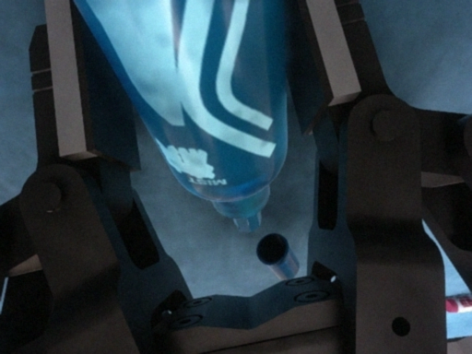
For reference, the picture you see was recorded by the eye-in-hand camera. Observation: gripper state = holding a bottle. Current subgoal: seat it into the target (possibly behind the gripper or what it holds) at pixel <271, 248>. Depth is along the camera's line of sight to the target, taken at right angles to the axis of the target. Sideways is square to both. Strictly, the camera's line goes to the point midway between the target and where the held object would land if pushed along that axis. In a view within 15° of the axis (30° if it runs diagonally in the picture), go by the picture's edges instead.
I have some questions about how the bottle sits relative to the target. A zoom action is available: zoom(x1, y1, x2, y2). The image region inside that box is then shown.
zoom(160, 120, 310, 270)
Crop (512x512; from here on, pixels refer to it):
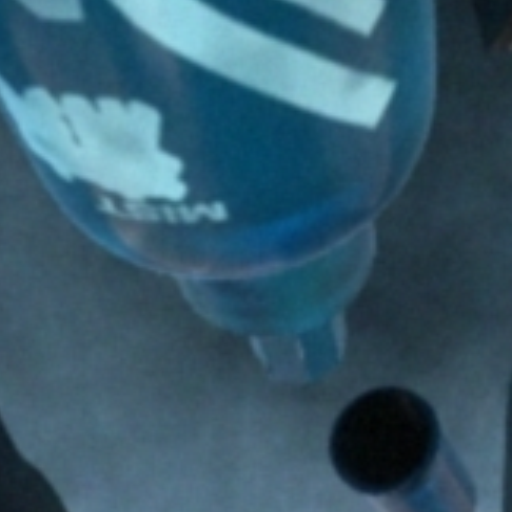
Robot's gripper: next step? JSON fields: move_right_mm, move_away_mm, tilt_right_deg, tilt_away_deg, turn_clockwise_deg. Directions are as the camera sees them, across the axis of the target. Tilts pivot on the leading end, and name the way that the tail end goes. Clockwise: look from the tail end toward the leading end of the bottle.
{"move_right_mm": 1.1, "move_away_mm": -8.1, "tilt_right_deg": -11, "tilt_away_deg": 10, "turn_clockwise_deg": 0}
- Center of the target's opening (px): (381, 436)
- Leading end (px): (300, 342)
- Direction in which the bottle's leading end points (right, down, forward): [0.17, 0.60, 0.78]
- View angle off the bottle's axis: 29.3°
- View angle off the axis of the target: 30.7°
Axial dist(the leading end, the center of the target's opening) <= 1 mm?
No
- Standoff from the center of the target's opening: 0.0204 m
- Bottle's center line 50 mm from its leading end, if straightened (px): (128, 117)
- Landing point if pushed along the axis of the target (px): (349, 405)
